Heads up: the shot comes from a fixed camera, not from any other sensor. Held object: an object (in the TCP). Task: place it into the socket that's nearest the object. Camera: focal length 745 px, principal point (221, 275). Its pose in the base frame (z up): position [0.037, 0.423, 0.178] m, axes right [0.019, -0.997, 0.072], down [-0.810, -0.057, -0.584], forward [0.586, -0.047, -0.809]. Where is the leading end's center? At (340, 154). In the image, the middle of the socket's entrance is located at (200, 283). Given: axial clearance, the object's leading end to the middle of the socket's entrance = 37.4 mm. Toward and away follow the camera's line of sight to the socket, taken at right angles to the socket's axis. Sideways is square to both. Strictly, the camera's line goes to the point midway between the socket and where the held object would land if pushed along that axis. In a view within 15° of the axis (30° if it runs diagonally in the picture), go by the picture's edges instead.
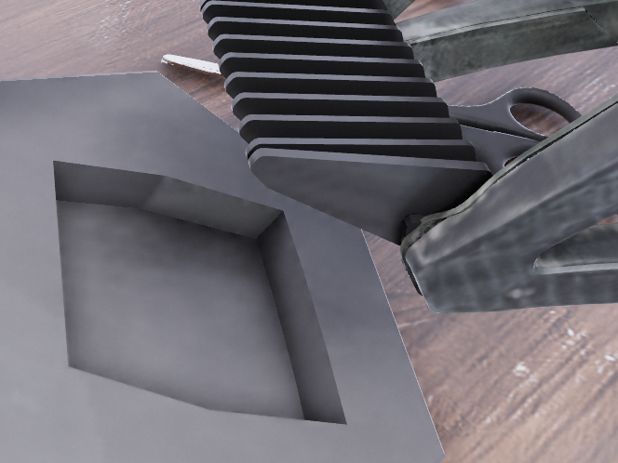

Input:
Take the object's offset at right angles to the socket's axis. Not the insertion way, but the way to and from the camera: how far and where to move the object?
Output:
4.4 mm closer to the camera
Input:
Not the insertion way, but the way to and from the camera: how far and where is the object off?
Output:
4.4 mm too far from the camera
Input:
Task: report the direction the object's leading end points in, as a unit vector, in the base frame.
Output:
[-0.19, 0.54, -0.82]
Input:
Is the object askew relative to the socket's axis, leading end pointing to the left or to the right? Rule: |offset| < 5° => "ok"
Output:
ok
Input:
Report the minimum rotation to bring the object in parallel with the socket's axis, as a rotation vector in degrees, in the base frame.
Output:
[-5, -5, -2]
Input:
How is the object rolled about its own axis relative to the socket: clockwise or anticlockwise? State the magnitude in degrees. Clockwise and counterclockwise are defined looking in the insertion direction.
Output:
3° clockwise
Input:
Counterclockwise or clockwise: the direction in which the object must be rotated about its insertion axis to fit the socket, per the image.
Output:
counterclockwise
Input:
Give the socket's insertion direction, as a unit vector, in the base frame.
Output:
[-0.09, 0.47, -0.88]
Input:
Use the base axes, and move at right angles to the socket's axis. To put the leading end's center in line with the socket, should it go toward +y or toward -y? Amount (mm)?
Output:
3.5 mm +y
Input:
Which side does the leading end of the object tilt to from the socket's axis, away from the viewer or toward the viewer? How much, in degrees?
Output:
7° toward
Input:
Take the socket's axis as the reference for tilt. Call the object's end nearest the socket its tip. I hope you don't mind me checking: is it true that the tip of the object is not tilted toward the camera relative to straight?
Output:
No
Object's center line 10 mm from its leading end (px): (383, 110)
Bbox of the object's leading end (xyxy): [194, 14, 480, 304]
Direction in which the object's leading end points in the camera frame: [-0.60, 0.60, 0.53]
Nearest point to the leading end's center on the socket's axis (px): (322, 154)
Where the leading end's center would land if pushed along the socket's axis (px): (218, 280)
